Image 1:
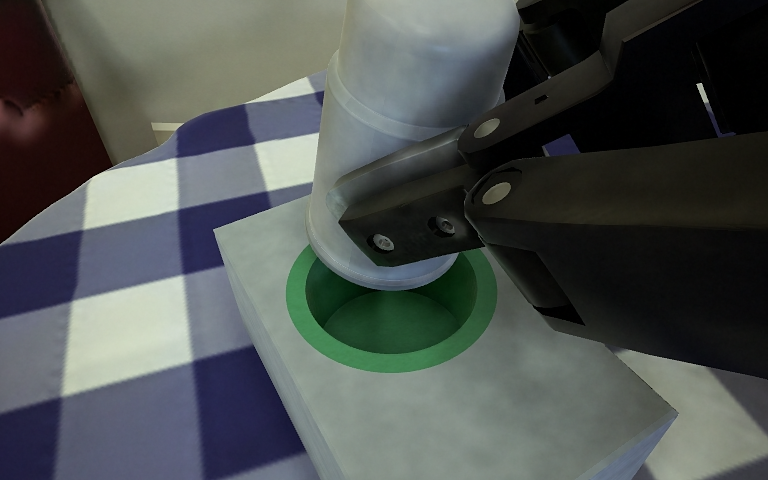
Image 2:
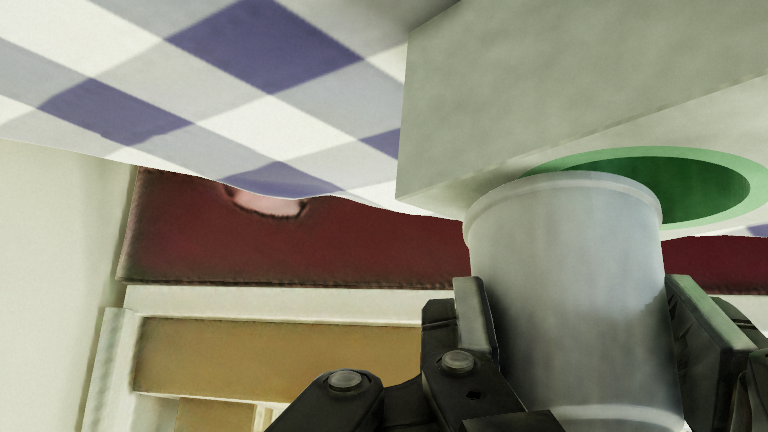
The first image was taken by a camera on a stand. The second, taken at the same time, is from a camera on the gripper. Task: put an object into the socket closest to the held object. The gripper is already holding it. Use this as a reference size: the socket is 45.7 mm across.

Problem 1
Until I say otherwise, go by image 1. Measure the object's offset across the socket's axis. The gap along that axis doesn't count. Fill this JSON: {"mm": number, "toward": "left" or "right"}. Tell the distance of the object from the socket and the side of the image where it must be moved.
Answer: {"mm": 1.6, "toward": "right"}
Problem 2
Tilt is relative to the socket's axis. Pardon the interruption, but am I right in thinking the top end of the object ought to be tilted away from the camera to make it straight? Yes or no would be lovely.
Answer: Yes
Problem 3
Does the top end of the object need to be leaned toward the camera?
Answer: No
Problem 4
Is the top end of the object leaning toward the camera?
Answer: Yes
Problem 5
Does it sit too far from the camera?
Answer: Yes.
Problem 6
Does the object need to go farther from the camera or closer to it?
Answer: Closer to the camera, by 17.5 mm.
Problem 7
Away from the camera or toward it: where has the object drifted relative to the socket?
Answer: Away from it
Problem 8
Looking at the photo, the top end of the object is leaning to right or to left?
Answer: right
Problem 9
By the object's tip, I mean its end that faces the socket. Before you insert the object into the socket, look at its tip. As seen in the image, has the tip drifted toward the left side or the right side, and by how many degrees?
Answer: The left side, 10 degrees
